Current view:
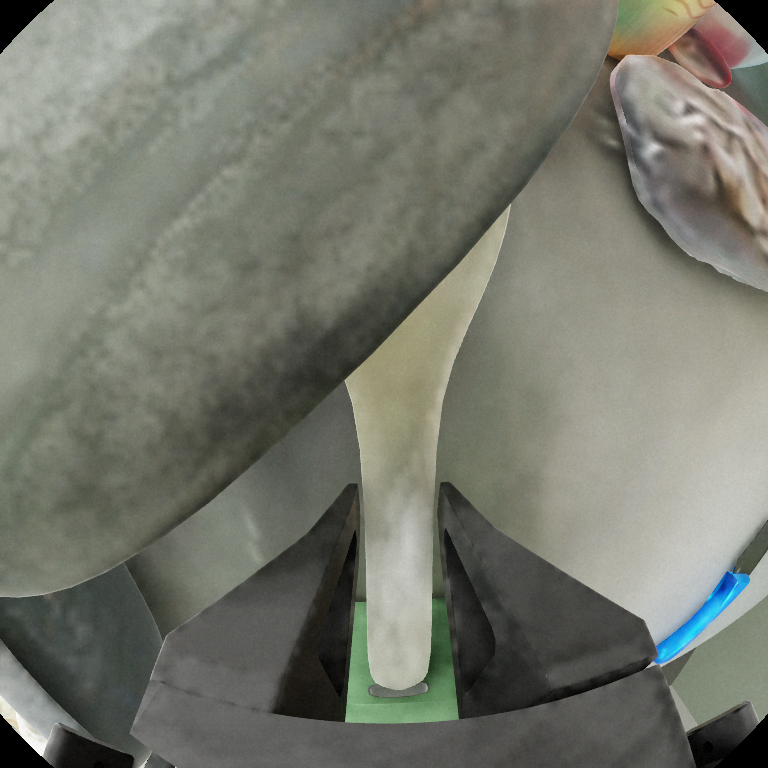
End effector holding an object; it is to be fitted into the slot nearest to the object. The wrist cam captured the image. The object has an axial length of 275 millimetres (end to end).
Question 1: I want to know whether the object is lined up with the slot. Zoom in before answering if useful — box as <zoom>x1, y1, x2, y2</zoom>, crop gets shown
<zoom>310, 550, 490, 730</zoom>
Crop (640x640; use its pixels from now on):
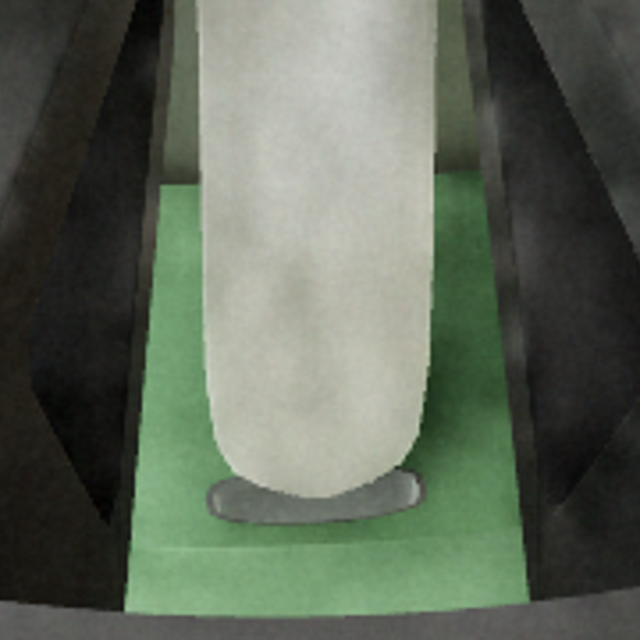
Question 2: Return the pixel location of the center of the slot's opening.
(316, 495)
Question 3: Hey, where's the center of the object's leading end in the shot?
(317, 474)
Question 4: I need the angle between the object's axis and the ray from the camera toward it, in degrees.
32
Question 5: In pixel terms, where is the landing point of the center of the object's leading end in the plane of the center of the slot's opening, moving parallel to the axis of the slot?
(317, 486)
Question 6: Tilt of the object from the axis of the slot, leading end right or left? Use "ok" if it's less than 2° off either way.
ok
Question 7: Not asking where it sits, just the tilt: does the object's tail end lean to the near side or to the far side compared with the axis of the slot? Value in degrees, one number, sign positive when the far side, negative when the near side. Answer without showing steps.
+1
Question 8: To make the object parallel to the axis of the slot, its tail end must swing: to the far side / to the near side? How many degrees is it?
1° to the near side
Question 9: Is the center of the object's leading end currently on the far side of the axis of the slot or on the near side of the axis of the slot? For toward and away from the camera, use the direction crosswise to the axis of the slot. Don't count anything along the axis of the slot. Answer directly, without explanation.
Far side
